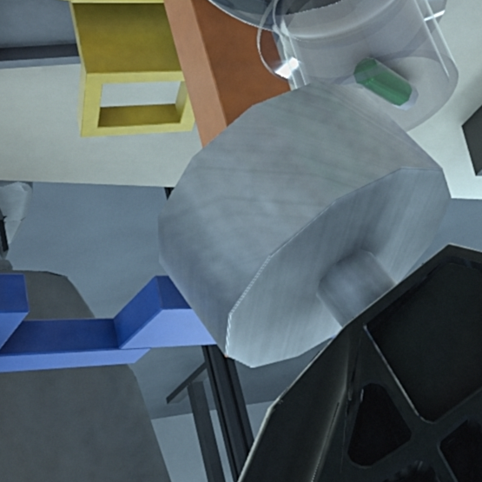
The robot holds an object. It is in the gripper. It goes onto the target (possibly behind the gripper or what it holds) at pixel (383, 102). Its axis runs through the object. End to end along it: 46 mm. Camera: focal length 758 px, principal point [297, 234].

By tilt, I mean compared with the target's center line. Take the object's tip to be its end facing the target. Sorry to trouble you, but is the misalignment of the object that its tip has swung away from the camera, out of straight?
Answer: Yes
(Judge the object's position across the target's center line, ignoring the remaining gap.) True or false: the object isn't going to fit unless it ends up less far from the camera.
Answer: False
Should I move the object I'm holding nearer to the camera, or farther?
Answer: I should move it farther.
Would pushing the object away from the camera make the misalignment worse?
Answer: No
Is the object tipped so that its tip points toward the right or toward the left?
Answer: Its tip points toward the left.
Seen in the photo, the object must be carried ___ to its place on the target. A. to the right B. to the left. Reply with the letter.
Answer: A
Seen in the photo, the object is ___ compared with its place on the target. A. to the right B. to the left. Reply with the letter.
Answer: B
